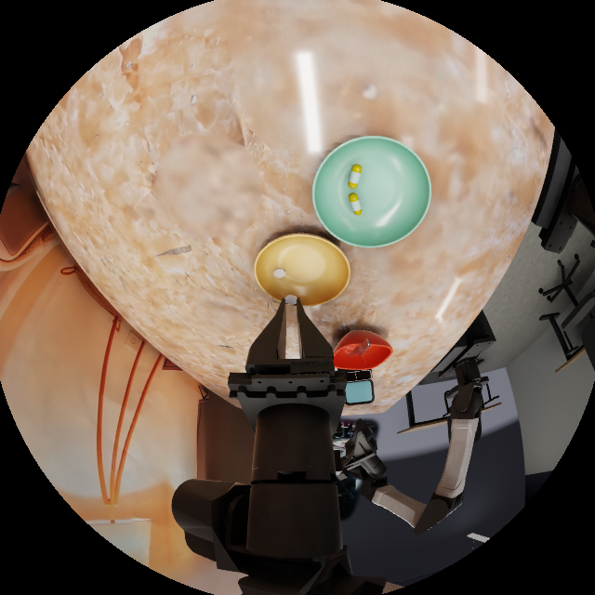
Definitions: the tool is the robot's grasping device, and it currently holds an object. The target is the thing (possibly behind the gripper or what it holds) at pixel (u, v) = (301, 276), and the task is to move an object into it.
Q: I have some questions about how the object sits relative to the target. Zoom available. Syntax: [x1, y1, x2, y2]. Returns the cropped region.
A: [180, 170, 400, 390]
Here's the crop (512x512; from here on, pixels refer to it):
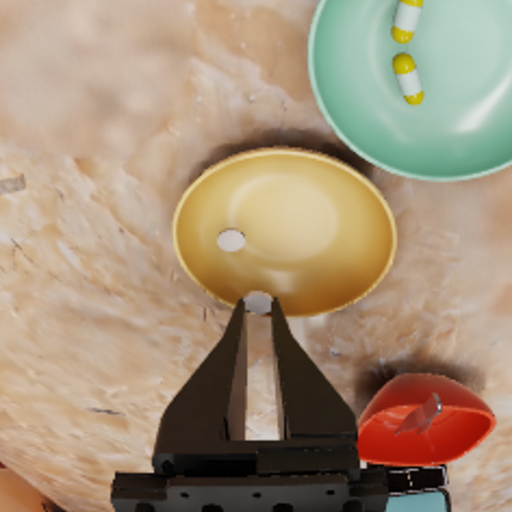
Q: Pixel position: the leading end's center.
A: (258, 298)
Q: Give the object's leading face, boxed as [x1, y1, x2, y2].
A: [243, 288, 274, 307]
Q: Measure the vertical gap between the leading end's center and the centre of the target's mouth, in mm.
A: 22 mm
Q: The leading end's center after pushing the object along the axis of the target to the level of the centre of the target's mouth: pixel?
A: (262, 262)
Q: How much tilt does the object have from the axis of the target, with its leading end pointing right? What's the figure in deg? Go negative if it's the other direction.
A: 1
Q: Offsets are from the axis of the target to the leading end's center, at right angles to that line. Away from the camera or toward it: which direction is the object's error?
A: Away from the camera.
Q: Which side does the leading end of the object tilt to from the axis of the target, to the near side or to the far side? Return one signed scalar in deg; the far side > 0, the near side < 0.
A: -2
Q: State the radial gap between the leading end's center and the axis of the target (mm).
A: 13 mm
